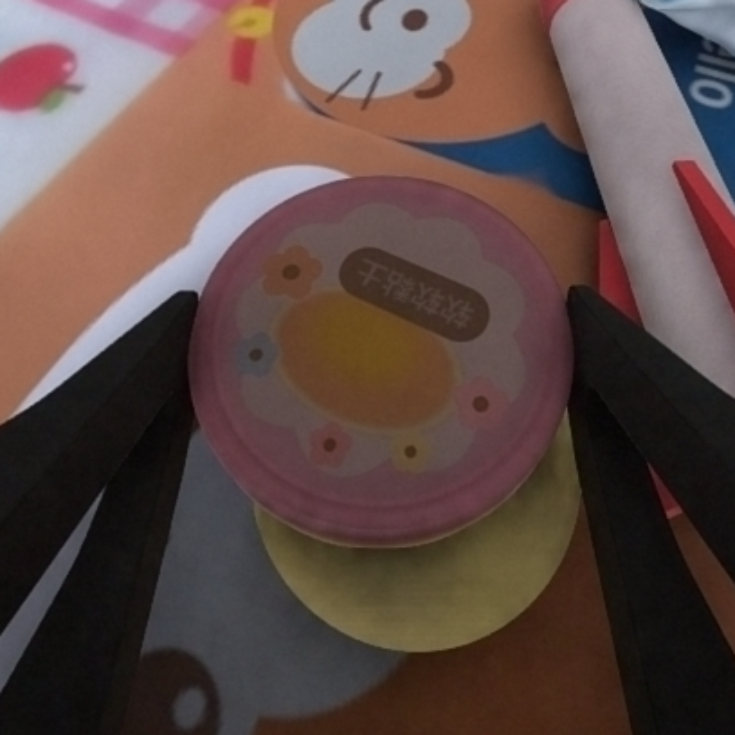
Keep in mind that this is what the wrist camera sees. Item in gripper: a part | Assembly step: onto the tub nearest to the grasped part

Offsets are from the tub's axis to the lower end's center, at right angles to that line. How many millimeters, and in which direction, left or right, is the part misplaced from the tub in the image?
5.2 mm, left
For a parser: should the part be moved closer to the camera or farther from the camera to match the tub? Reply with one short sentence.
It should be moved closer to the camera.
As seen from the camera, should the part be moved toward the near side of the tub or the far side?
near
